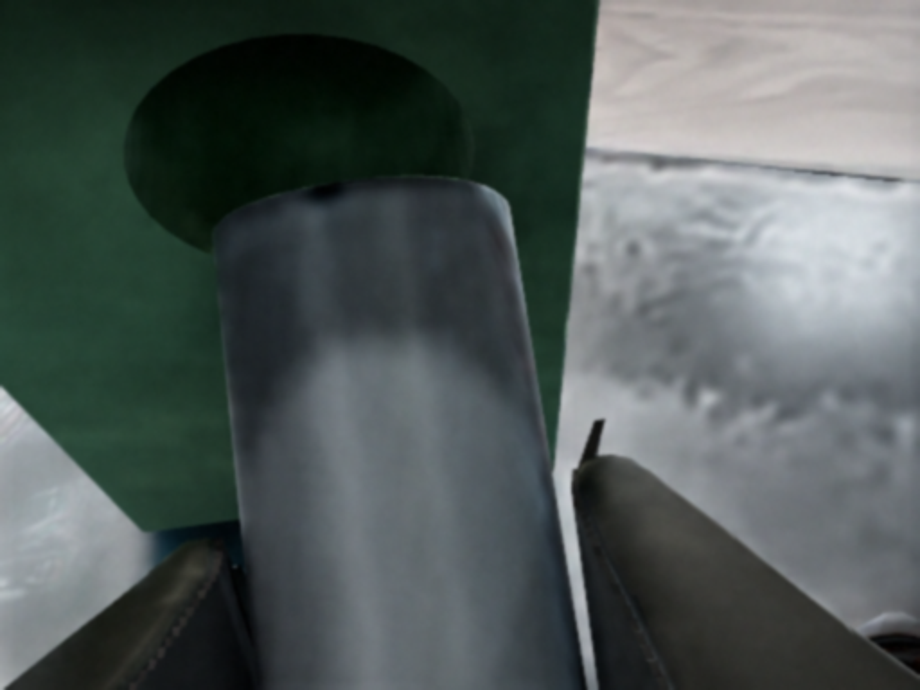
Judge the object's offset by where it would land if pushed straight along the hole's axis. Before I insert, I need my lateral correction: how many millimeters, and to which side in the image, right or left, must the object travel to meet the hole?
4 mm, left

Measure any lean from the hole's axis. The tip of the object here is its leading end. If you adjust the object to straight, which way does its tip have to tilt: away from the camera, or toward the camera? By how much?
Away from the camera, 20 degrees

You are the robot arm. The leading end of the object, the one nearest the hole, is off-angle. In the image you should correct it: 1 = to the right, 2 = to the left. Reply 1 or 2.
1
